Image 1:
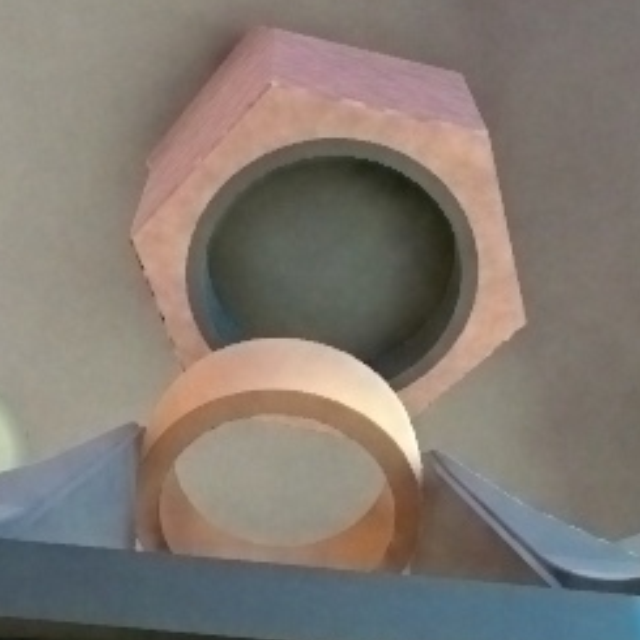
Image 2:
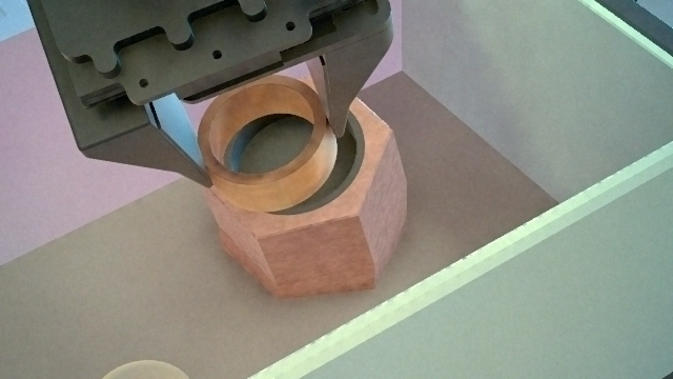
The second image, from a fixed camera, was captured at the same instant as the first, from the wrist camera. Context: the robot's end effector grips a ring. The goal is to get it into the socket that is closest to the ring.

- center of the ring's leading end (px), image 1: (281, 458)
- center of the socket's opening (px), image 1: (331, 282)
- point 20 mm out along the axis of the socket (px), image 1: (334, 340)
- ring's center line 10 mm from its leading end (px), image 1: (278, 494)
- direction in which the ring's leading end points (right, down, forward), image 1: [0.04, -0.53, 0.85]
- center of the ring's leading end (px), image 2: (273, 156)
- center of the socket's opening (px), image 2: (293, 152)
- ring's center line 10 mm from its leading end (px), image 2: (265, 138)
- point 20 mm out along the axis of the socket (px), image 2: (281, 119)
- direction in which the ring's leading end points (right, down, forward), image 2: [0.21, 0.53, 0.82]
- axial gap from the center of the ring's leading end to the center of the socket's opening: 0.027 m
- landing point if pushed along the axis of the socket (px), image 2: (290, 200)
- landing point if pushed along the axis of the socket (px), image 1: (283, 370)
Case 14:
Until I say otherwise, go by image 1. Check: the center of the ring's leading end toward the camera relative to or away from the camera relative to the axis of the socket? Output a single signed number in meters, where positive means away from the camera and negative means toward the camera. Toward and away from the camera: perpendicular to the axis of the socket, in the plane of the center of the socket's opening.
0.016
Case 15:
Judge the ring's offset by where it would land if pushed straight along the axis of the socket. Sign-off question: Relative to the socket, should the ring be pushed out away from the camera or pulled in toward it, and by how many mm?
In toward the camera, 16 mm
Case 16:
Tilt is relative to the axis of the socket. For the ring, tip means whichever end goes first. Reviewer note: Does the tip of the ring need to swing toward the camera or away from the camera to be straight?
The tip needs to swing 2.5° toward the camera.
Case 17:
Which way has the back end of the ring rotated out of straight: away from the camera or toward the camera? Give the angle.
Toward the camera, 2.5°
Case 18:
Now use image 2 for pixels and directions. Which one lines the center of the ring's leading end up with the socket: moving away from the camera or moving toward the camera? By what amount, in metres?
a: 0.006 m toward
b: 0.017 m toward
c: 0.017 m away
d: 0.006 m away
c
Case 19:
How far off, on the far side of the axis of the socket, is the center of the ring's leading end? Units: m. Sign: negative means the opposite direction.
-0.017
